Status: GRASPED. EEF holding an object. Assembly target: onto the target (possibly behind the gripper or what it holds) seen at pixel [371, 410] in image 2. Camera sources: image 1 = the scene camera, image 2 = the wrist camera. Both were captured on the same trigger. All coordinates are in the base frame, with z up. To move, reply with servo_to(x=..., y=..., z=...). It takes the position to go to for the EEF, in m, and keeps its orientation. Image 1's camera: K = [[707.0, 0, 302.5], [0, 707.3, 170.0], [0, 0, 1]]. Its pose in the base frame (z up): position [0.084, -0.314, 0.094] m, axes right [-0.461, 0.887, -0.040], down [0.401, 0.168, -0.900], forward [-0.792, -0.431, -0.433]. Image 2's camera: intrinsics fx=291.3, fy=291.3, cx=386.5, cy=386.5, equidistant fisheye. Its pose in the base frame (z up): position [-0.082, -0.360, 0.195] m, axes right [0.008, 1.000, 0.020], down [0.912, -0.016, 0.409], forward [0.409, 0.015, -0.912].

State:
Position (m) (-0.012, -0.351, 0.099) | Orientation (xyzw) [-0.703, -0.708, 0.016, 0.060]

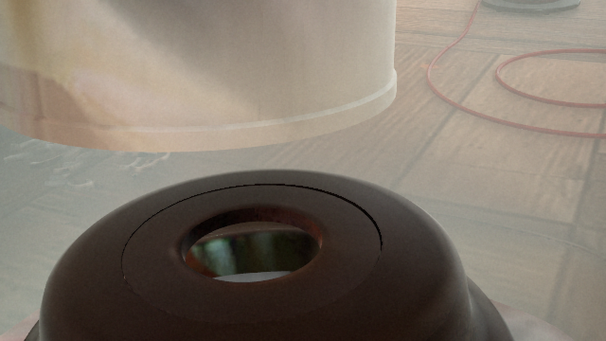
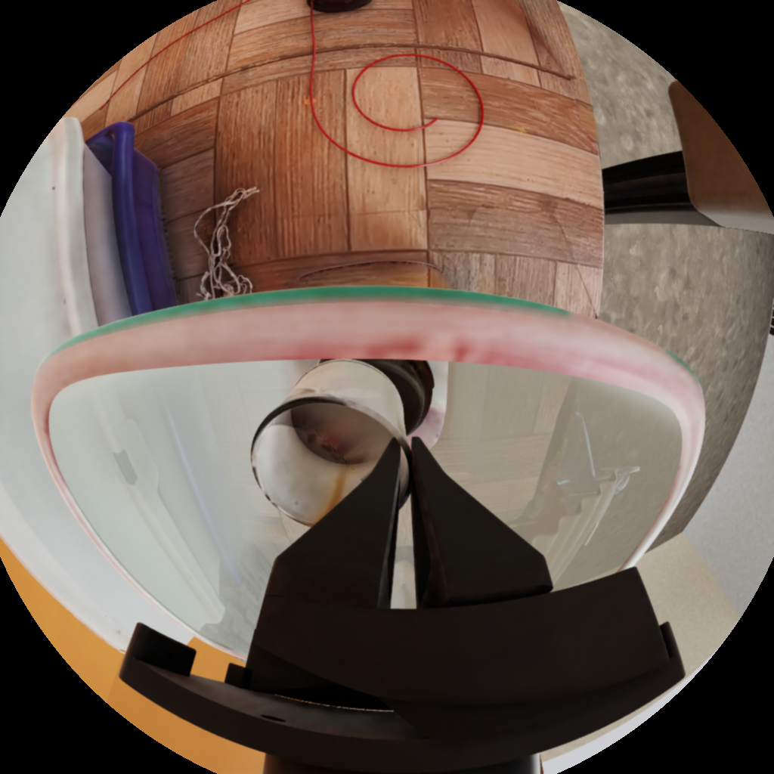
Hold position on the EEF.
servo_to(x=-0.012, y=-0.351, z=0.099)

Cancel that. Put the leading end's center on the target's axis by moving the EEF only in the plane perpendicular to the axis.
servo_to(x=-0.004, y=-0.338, z=0.099)
